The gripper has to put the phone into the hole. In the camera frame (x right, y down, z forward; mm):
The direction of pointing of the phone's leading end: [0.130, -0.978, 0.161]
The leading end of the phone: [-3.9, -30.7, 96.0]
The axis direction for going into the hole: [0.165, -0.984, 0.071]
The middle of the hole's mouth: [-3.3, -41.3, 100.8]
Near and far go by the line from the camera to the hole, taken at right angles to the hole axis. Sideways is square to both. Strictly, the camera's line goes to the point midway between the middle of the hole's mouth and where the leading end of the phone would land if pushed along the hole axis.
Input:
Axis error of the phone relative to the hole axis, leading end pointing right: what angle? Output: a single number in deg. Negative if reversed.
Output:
-1

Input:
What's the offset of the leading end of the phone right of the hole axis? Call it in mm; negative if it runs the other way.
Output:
0.7

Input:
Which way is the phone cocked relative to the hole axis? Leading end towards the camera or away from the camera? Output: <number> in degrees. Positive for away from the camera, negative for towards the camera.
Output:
5

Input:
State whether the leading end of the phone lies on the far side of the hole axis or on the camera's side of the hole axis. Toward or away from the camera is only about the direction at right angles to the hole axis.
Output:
camera's side
